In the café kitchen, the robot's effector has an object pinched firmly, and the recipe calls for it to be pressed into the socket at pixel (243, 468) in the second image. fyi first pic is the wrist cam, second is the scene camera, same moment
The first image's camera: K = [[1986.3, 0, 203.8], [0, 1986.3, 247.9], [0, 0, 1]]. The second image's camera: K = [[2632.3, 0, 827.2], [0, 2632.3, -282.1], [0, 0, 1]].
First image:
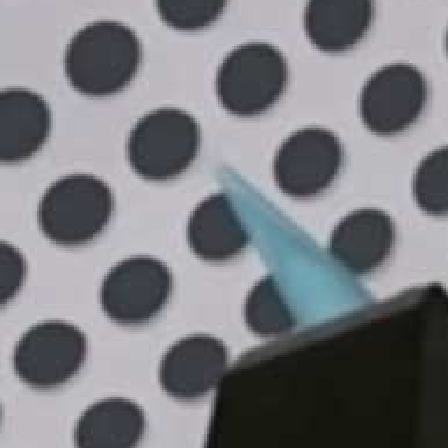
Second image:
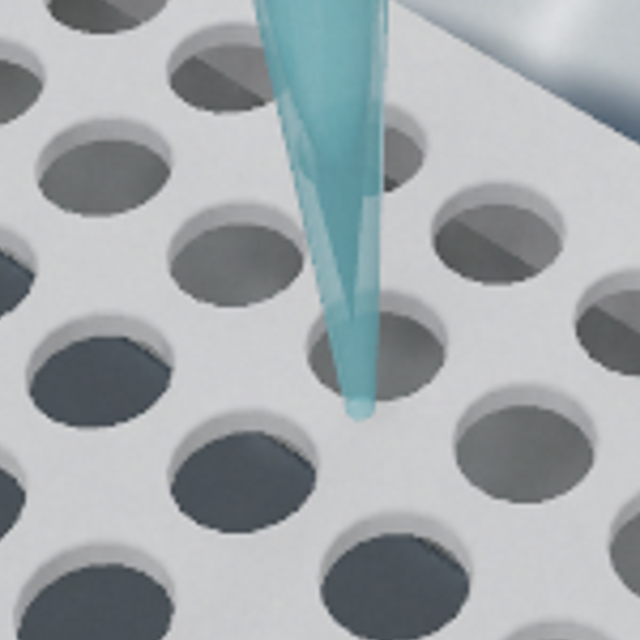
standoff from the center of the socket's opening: 0.0015 m
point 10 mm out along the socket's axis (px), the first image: [254, 262]
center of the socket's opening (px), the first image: [225, 229]
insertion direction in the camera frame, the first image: [-0.27, -0.32, 0.91]
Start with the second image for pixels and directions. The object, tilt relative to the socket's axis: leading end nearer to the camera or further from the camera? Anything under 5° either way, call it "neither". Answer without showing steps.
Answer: neither
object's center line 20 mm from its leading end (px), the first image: [286, 249]
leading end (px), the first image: [221, 170]
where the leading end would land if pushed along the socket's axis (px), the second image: [360, 426]
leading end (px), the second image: [360, 408]
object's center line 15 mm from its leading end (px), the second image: [344, 226]
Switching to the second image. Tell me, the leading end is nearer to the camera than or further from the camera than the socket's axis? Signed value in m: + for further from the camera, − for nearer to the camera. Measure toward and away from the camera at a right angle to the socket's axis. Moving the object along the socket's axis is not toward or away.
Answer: 0.0023
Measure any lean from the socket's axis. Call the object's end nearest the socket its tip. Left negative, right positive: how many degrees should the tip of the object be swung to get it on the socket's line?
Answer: -3.5°
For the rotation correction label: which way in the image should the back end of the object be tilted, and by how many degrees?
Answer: Right, 3.5°
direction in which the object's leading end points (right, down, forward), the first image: [-0.28, -0.38, 0.88]
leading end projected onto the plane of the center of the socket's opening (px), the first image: [217, 166]
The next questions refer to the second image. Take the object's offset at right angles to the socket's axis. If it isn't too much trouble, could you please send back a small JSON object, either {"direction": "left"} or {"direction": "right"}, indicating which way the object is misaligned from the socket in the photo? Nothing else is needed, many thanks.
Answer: {"direction": "right"}
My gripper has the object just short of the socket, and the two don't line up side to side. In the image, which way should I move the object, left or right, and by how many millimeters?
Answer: Left, 6.1 mm
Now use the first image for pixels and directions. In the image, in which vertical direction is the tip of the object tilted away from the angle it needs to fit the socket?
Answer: Up
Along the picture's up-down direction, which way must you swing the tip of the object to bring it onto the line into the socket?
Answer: Downward
